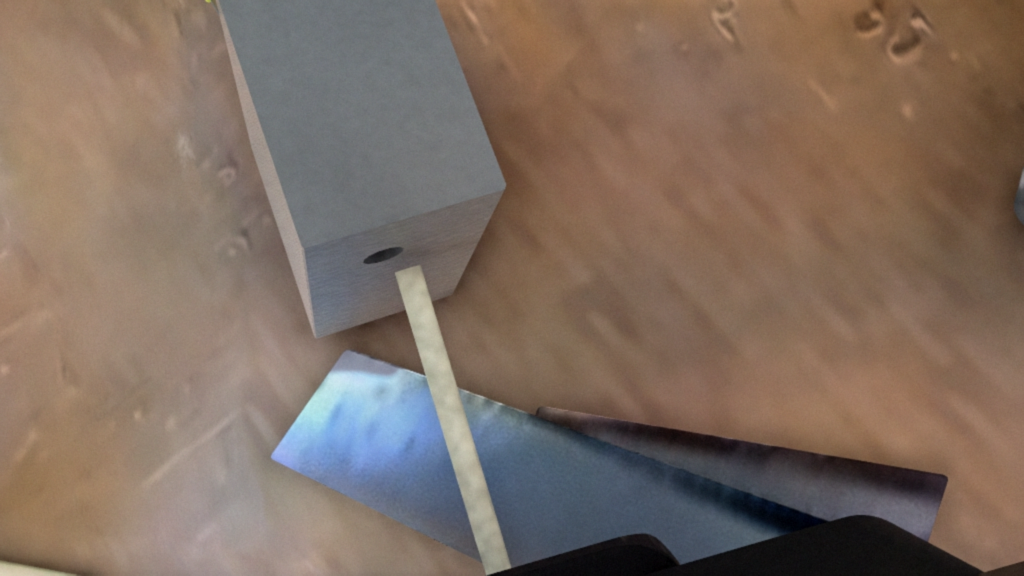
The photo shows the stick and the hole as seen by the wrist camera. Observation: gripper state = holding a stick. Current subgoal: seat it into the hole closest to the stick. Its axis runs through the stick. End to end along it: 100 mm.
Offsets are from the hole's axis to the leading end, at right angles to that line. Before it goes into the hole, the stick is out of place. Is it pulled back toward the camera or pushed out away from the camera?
Pushed out

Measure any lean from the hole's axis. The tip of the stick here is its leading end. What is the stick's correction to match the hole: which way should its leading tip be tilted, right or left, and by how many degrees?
Left, 3 degrees

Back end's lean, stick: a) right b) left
b

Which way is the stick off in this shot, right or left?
It's off to the right.

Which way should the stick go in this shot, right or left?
It should go left.

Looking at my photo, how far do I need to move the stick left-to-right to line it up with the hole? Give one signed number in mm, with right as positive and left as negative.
-3.2 mm

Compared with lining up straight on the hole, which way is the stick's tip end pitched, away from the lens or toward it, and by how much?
Toward the lens, 10°
